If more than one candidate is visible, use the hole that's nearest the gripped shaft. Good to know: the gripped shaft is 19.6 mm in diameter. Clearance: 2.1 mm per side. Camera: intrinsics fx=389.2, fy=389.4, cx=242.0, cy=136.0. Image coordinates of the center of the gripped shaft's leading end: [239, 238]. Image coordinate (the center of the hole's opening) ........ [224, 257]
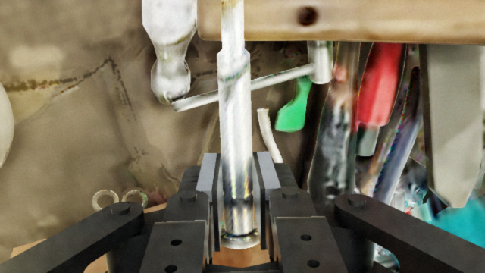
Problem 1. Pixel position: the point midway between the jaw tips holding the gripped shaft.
[237, 182]
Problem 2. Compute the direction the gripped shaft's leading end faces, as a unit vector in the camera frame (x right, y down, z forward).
[0.03, 0.96, 0.28]
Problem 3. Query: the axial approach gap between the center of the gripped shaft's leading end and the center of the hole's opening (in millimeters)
4.0 mm
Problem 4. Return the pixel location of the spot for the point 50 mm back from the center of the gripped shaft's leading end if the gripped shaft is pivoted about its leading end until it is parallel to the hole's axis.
[222, 123]
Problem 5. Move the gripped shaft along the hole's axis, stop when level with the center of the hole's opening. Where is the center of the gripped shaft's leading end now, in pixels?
[240, 246]
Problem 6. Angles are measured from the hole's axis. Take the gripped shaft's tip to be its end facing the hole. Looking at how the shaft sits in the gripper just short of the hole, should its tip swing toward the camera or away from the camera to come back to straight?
Its tip should swing 2° away from the camera.
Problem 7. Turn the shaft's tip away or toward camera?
away
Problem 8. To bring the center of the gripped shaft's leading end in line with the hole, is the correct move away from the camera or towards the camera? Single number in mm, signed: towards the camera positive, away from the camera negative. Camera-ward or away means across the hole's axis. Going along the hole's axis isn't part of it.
5.8
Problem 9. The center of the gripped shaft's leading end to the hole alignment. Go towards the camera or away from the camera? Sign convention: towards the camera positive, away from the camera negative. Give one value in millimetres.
5.8
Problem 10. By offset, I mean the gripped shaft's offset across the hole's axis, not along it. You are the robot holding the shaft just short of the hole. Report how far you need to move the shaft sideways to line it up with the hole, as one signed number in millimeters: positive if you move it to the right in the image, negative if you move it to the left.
-7.5 mm
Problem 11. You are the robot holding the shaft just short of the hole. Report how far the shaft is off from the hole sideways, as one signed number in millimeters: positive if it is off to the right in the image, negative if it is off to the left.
+7.5 mm
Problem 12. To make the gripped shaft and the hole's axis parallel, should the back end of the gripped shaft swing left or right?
left
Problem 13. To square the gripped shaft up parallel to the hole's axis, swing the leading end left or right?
right
